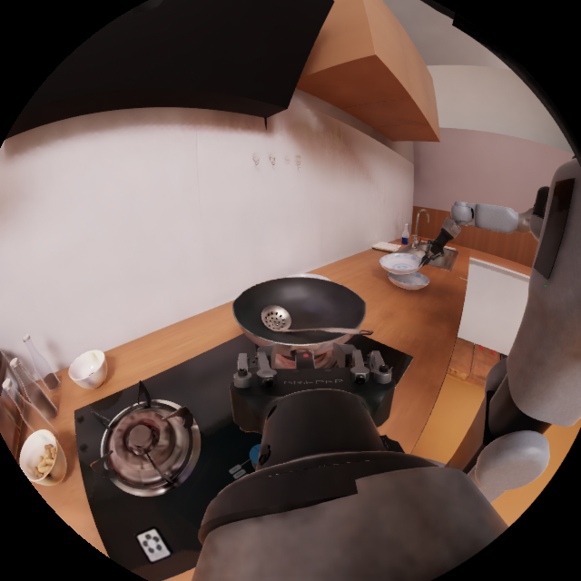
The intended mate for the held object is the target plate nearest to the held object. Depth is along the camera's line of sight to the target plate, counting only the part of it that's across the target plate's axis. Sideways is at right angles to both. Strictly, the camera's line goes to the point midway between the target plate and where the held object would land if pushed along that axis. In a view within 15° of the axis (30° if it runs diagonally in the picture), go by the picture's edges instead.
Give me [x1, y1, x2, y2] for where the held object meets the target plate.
[340, 220, 440, 320]
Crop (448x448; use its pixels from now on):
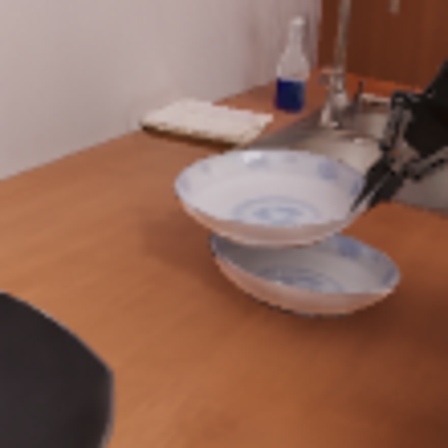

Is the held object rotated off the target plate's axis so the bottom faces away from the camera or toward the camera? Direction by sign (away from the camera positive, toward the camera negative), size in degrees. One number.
7

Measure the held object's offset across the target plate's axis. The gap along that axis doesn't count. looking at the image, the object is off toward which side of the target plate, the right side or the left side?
the left side

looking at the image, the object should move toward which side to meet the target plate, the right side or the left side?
the right side

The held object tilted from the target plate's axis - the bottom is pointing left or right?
right

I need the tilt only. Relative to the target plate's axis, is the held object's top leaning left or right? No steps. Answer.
left
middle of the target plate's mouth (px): (305, 253)
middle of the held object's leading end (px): (273, 222)
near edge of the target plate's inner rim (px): (301, 287)
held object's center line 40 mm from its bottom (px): (273, 185)
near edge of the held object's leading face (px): (268, 250)
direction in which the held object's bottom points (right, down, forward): [0.20, 0.87, 0.44]

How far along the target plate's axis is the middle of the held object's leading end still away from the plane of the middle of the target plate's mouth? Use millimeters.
Can't tell exactly from this far: about 11 to 116 mm. A closer look would settle it.
